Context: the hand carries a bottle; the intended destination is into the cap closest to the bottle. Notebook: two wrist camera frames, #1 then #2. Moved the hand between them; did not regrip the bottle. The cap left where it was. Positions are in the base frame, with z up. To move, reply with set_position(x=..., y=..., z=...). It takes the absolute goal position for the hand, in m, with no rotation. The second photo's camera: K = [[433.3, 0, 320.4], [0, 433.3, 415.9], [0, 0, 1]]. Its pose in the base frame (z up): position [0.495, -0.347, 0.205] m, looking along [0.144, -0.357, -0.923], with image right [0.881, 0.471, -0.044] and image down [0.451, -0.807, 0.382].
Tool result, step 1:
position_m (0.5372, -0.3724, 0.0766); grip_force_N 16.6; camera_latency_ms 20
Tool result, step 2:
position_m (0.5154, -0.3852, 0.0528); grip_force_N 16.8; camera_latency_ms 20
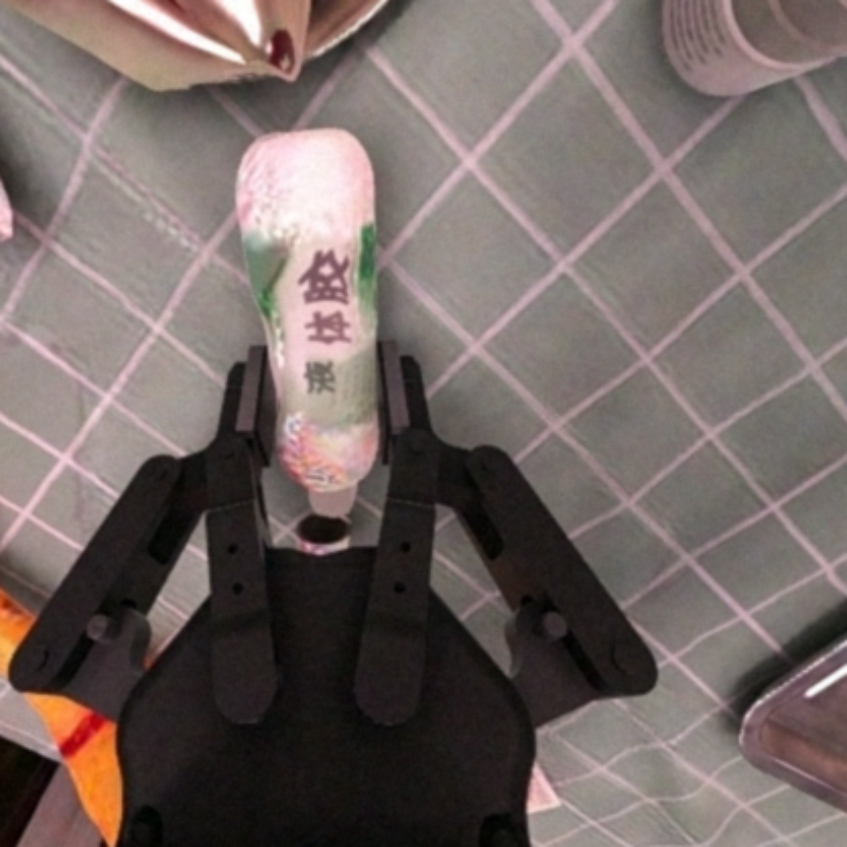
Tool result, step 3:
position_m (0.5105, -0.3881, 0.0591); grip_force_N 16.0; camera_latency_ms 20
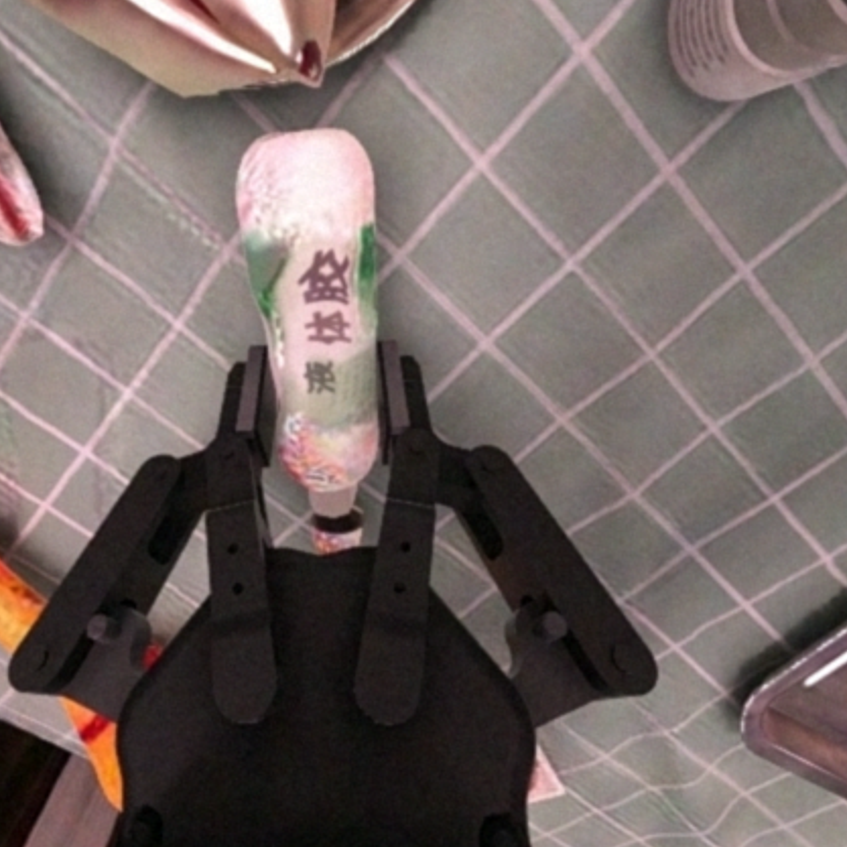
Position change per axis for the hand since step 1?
(-0.0267, -0.0157, -0.0175)
